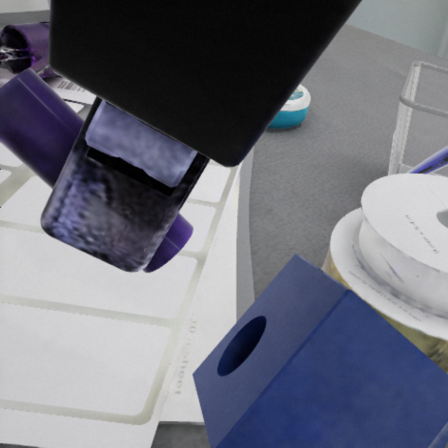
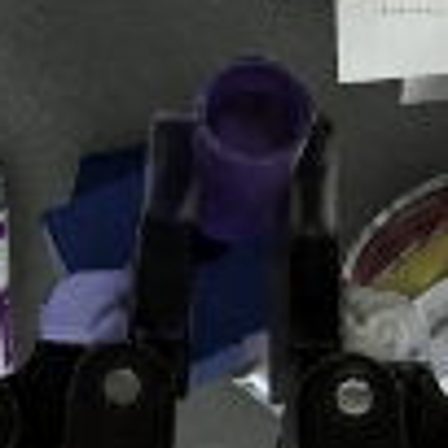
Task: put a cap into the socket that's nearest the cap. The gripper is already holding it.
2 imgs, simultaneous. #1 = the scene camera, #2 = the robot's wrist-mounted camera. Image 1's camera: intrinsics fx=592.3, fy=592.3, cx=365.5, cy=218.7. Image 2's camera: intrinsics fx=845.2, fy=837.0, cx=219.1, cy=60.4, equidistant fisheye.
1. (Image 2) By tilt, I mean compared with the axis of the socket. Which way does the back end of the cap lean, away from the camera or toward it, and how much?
Toward the camera, 8 degrees.

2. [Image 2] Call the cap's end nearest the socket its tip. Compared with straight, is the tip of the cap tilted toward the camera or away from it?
The tip is tilted 8° away from the camera.

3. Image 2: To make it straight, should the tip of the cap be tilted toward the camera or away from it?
The tip should be tilted 8° toward the camera.

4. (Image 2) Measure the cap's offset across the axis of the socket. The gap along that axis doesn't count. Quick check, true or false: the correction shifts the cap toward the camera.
False

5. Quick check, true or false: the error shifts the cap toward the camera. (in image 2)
True

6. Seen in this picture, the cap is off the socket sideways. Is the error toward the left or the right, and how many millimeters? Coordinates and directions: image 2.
Toward the right, 5.2 mm
